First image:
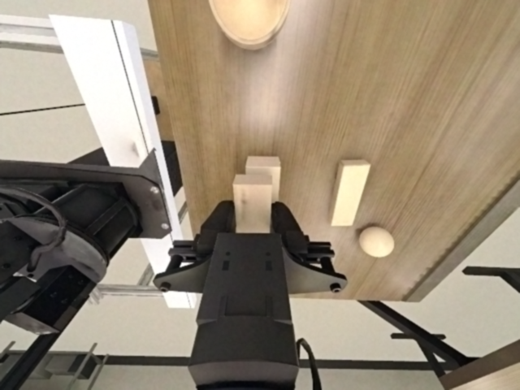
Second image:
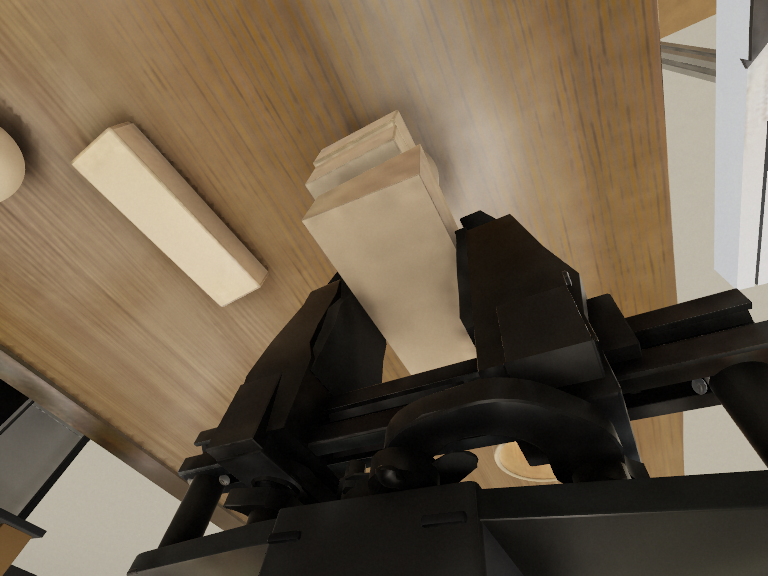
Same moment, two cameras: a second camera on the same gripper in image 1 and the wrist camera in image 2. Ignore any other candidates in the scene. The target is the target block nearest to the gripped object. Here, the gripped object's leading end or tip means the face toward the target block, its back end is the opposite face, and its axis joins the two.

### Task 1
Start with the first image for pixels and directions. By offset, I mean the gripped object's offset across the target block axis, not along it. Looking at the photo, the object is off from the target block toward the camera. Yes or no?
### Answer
Yes

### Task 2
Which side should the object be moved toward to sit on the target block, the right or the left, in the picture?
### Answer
right
